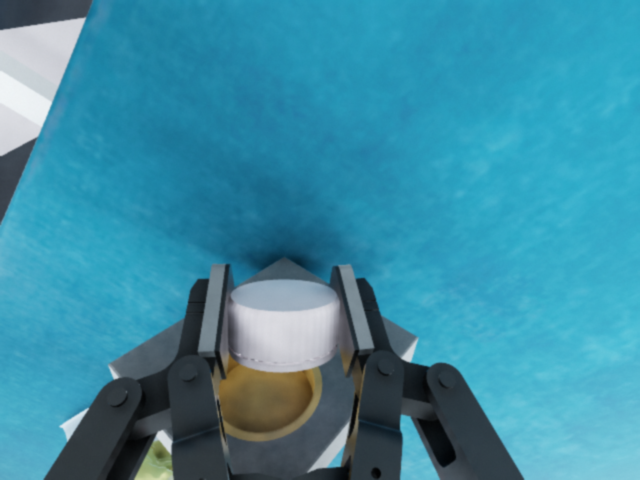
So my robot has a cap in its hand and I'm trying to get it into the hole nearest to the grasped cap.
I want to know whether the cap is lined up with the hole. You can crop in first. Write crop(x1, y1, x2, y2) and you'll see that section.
crop(150, 160, 470, 480)
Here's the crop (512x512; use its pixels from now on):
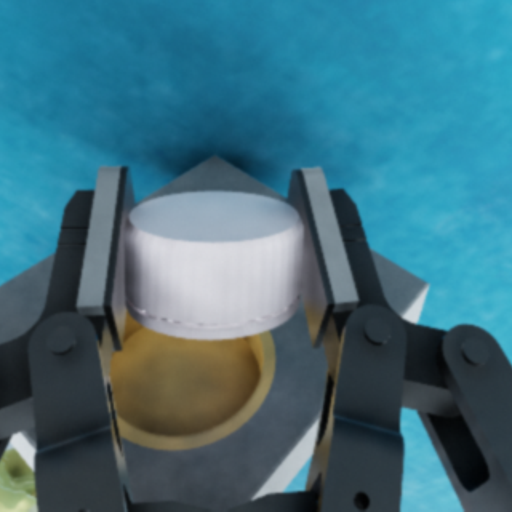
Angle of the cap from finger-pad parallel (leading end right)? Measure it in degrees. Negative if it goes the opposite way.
-0.6
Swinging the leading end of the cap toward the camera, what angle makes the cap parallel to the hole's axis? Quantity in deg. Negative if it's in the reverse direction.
-25.6
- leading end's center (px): (214, 298)
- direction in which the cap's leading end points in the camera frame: [-0.03, 0.99, 0.16]
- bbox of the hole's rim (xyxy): [97, 290, 263, 436]
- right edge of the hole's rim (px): (263, 350)
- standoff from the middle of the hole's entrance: 38.9 mm
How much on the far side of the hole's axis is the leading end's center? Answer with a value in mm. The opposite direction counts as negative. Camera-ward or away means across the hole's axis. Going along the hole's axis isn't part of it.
-11.7
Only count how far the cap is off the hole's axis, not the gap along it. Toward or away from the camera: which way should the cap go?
Away from the camera
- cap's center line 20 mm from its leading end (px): (215, 217)
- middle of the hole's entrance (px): (182, 355)
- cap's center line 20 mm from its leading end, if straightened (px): (214, 238)
